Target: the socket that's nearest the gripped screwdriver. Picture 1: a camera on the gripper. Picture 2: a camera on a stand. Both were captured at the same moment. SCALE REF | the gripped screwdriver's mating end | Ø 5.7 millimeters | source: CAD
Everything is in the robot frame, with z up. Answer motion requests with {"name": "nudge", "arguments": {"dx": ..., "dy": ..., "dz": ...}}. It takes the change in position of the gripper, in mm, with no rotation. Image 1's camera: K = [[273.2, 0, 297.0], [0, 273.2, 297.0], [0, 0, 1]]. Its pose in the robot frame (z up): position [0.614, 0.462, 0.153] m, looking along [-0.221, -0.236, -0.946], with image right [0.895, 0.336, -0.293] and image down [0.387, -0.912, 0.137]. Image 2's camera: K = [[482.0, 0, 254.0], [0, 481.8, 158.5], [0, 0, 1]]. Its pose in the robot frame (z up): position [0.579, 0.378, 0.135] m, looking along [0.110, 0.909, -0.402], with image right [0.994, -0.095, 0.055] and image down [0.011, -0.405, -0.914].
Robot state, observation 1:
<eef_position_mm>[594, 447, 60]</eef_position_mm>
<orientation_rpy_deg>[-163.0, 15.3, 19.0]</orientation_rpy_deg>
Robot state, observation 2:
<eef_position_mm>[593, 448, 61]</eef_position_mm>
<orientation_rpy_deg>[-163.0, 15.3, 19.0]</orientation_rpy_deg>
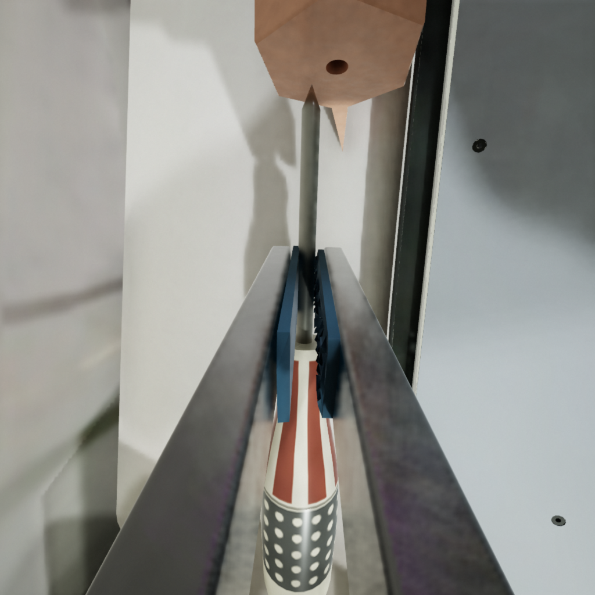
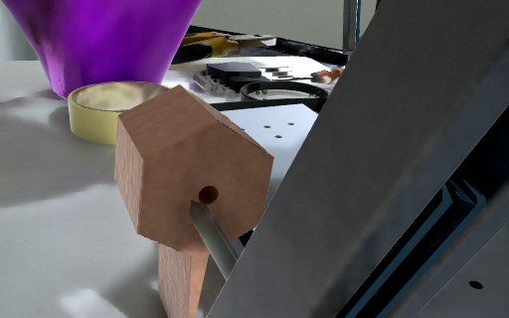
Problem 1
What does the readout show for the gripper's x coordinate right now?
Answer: 593
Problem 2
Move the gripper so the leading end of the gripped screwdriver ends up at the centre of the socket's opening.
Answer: {"name": "nudge", "arguments": {"dx": 5, "dy": 6, "dz": -2}}
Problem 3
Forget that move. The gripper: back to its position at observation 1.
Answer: {"name": "nudge", "arguments": {"dx": 1, "dy": -1, "dz": -1}}
